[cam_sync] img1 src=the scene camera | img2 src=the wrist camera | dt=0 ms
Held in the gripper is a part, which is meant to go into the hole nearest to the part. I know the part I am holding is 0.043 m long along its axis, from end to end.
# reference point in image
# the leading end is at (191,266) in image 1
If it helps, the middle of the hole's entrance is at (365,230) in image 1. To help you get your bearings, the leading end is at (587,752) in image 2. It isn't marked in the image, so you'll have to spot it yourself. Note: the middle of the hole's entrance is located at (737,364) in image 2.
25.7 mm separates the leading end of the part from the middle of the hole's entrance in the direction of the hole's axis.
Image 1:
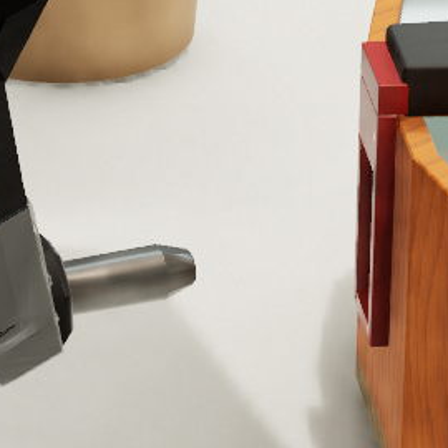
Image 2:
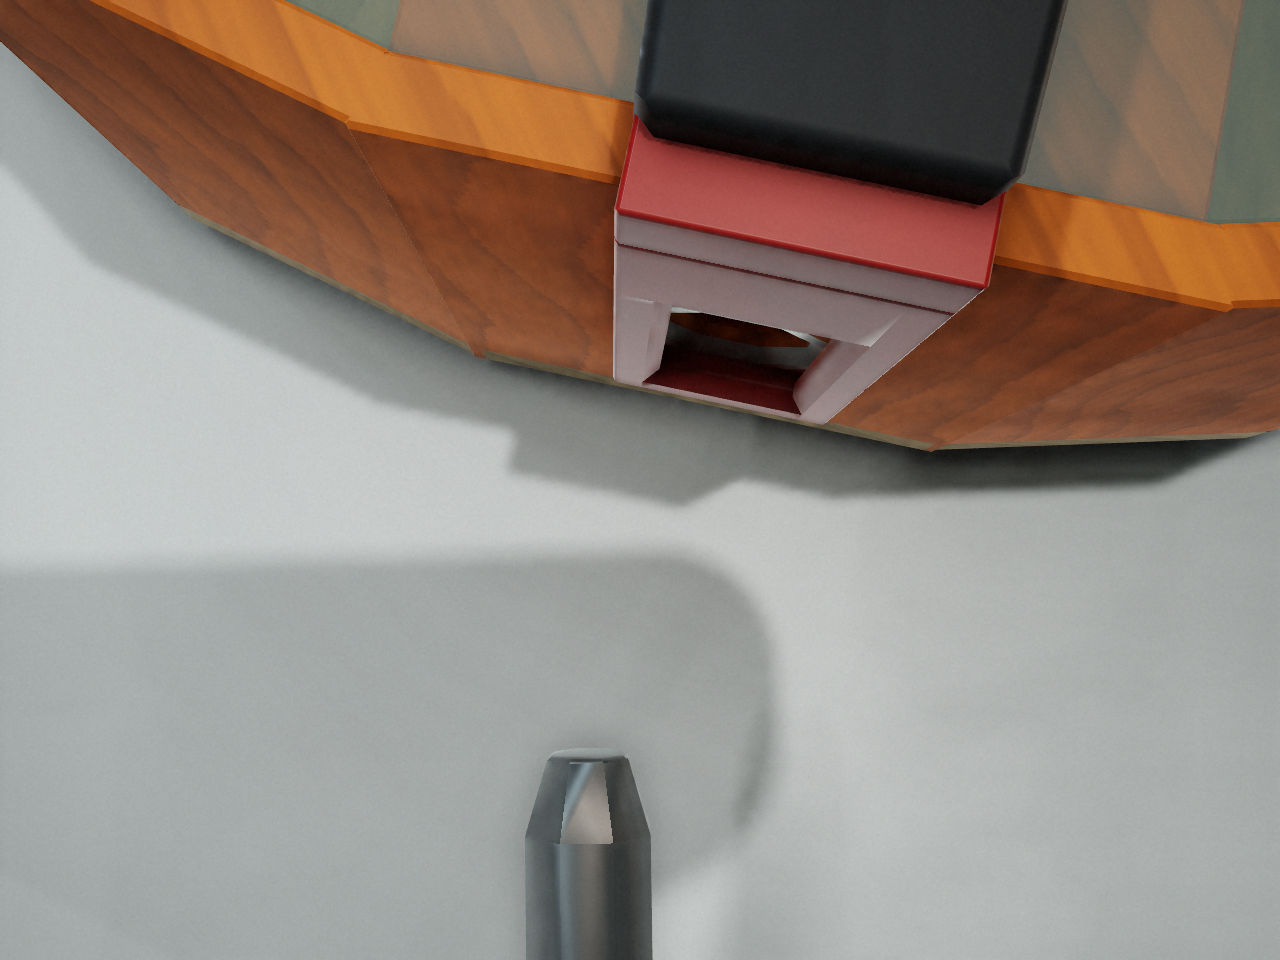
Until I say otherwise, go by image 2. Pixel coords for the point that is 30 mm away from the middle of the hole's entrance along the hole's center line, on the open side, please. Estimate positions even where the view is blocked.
(643,850)
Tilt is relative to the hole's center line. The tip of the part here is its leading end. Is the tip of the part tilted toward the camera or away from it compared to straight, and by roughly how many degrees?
Toward the camera, 2°
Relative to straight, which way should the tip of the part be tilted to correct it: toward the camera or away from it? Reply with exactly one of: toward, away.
away
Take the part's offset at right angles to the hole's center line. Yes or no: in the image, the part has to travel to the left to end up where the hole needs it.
No
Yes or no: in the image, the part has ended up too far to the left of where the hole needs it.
Yes
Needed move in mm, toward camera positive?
6.5 mm
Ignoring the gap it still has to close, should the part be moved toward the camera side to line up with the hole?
Yes
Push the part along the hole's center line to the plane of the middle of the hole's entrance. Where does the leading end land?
(664,368)
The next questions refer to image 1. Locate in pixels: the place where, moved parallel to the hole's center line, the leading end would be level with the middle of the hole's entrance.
(359,256)
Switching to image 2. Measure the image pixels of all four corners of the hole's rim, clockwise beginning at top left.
(664,306), (853,344), (792,408), (651,379)
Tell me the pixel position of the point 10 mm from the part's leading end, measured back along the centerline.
(589,909)
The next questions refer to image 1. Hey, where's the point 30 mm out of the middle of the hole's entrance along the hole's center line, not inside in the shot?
(166,241)
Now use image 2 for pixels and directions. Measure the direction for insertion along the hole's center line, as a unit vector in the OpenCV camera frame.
[0.20, -0.98, 0.09]
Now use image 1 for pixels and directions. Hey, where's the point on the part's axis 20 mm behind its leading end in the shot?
(64,290)
